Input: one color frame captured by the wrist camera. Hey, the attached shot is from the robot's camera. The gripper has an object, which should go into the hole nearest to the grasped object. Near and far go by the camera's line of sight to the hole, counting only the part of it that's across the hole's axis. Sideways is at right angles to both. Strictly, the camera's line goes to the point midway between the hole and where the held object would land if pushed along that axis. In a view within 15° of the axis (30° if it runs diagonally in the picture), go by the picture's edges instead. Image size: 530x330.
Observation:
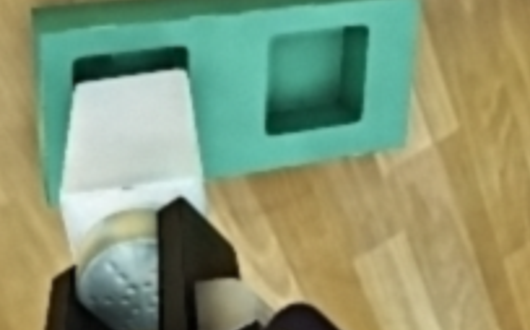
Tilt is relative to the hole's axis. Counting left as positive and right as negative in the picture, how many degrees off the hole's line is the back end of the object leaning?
16°
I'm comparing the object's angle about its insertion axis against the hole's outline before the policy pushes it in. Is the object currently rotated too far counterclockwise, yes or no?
Yes.
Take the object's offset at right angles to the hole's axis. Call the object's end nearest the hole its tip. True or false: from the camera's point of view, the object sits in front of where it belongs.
False
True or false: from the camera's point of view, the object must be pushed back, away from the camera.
False
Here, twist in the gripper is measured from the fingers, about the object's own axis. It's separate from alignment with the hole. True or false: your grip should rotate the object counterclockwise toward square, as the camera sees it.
True
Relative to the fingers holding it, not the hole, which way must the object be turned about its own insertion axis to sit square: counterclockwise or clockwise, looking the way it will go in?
Counterclockwise
